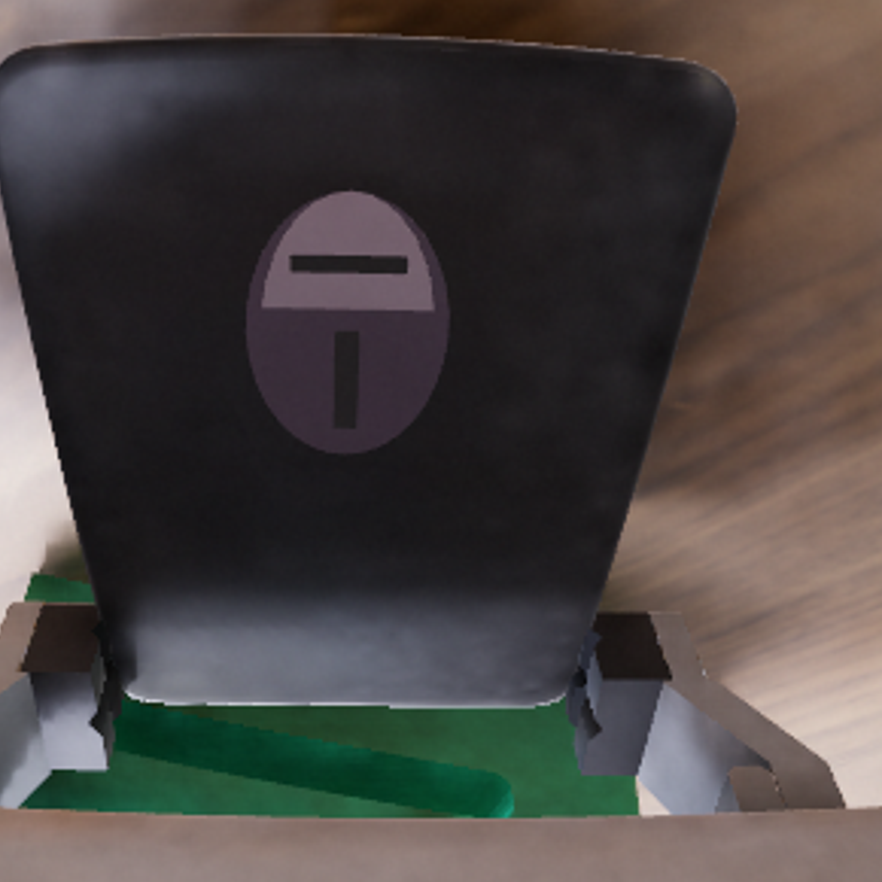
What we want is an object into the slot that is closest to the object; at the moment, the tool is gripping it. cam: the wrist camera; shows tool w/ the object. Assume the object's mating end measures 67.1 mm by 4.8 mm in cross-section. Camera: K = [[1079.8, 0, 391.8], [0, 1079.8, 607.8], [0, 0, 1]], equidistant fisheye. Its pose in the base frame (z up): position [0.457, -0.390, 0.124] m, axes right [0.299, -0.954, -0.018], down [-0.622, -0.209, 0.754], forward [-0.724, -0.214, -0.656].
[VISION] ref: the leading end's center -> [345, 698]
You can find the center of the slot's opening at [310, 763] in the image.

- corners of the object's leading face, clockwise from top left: [139, 684], [551, 688], [554, 710], [136, 707]
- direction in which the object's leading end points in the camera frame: [-0.05, 0.61, 0.79]
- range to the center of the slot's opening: 17.9 cm
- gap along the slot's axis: 22 mm
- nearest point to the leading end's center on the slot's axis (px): [345, 689]
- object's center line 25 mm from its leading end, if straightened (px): [396, 591]
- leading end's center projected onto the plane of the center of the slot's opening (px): [310, 771]
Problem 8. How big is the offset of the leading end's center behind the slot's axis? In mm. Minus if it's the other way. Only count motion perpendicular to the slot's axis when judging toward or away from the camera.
-1
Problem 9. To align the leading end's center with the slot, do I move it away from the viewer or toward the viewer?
away
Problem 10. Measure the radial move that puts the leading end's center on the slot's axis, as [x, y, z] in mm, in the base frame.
[0.0, 0.1, -1.6]
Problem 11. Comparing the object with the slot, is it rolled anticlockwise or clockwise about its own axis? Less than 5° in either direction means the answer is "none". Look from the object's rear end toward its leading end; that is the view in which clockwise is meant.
none
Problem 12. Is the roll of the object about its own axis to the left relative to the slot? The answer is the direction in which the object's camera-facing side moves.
no
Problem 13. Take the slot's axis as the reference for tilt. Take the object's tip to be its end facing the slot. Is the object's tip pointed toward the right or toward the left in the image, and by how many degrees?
Toward the right, 13°
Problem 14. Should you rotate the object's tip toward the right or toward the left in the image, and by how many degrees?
Toward the left, 13°
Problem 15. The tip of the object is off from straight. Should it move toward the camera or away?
toward
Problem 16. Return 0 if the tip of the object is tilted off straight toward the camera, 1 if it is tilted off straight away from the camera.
1
